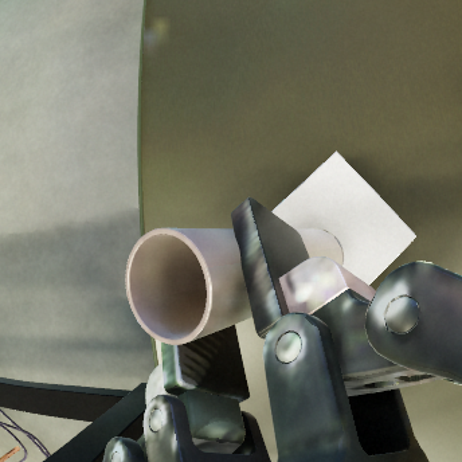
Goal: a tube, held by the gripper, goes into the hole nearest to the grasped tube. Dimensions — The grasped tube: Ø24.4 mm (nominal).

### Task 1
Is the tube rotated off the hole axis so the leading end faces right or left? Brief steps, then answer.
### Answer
Leading end at (314, 258)
50 mm back along its center line: (255, 270)
If it were straight, that would be at (326, 261)
The difference has a component of 71.1 px left
At about 3.51 px/mm, that's 71.1 / 3.51 = 20.3 mm
Its back end leans asin(20.3 / 50) = 24° that way, so its leading end points right
So: right

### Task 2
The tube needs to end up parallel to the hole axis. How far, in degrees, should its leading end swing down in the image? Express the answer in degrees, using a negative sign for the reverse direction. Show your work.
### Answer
Leading end at (314, 258)
50 mm back along its center line: (255, 270)
If it were straight, that would be at (326, 261)
The difference has a component of 9.2 px down in the image
At about 3.48 px/mm, that's 9.2 / 3.48 = 2.6 mm
Its back end leans asin(2.6 / 50) = 3° that way, so its leading end points up in the image
So: 3

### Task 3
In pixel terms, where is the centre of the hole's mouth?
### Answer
(314, 257)

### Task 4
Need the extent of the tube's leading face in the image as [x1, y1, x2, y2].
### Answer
[287, 229, 342, 287]

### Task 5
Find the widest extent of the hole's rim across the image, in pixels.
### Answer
60 px

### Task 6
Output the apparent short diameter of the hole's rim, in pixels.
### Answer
59 px

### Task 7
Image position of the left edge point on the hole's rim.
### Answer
(283, 257)

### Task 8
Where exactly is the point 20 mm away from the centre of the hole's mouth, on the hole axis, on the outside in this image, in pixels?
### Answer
(317, 258)

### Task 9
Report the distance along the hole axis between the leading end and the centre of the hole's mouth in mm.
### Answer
Unclear from nearly end-on: about 2 to 19 mm. A side view would settle it.

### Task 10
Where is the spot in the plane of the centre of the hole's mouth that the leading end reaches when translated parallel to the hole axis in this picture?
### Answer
(313, 258)

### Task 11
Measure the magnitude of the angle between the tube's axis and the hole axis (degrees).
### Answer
24 degrees
